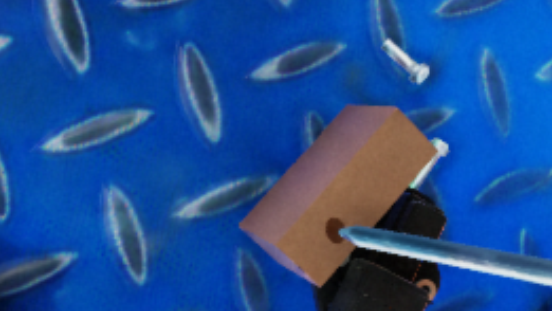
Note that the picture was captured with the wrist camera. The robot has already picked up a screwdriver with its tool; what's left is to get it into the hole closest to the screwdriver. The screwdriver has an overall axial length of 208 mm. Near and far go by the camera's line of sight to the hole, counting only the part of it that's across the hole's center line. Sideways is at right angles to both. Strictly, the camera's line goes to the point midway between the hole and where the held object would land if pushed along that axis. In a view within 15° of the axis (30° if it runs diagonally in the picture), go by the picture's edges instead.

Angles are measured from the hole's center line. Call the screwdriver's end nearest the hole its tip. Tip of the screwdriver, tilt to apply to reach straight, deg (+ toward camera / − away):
-11°

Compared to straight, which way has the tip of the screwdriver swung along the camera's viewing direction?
Toward the camera

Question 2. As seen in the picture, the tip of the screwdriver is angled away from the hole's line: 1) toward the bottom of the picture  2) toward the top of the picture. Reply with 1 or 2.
1

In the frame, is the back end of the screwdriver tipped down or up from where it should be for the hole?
up

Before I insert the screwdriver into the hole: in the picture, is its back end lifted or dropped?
Lifted
